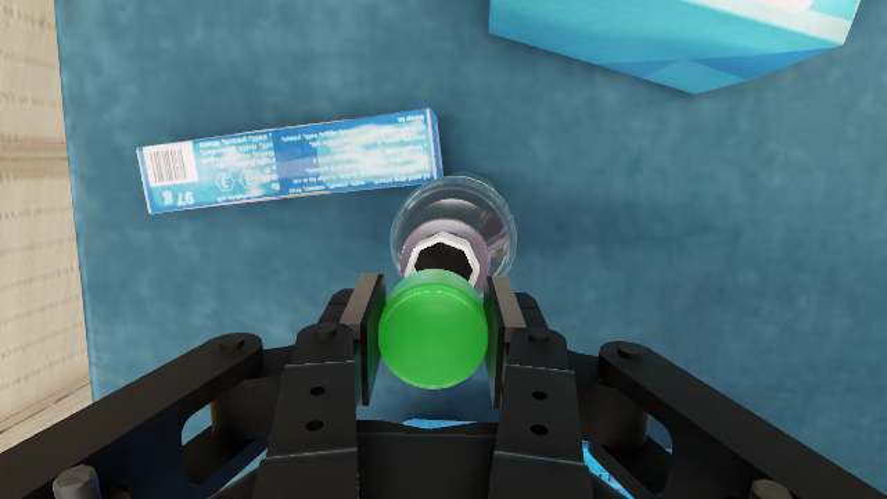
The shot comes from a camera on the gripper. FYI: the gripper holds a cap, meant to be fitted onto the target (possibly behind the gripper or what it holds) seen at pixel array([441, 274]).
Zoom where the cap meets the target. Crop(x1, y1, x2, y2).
crop(300, 180, 550, 430)
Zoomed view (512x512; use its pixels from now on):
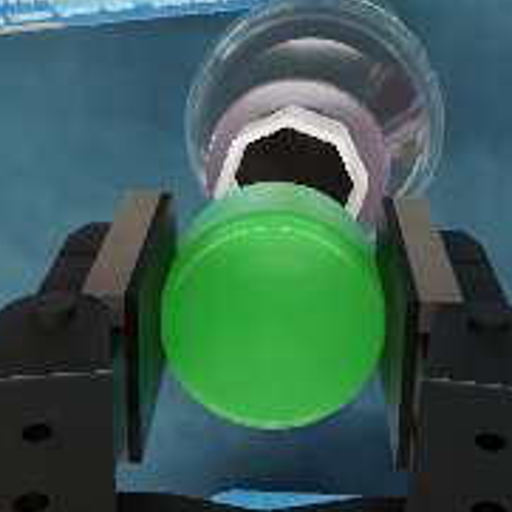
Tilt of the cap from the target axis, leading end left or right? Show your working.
Leading end at [275, 281]
10 mm back along its center line: [274, 303]
If it were straight, that would be at [269, 301]
The difference has a component of 4.4 px right
At about 7.04 px/mm, that's 4.4 / 7.04 = 0.6 mm
Its rear end leans asin(0.6 / 10) = 3° that way, so its leading end points left
So: Left
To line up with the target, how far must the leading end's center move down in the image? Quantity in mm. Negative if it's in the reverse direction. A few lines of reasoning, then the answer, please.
Leading end at [275, 281], target at [289, 193]
Gap along the axis ≈ 17.5 mm
Pushed straight on, it lands at [284, 252]
Its miss has a component of 58.9 px down in the image
Scale that way ≈ 5.91 px/mm
Offset = 58.9 / 5.91 = 10.0 mm
So: -10.0
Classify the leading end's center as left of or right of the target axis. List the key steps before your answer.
Leading end at [275, 281], target at [289, 193]
Gap along the axis ≈ 17.5 mm
Pushed straight on, it lands at [284, 252]
Its miss has a component of 4.9 px left
Scale that way ≈ 6.01 px/mm
Offset = 4.9 / 6.01 = 0.8 mm
So: Left
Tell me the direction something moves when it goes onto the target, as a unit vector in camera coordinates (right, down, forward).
[0.07, -0.15, 0.99]
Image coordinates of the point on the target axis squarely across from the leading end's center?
[281, 216]
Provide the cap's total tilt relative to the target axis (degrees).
4°
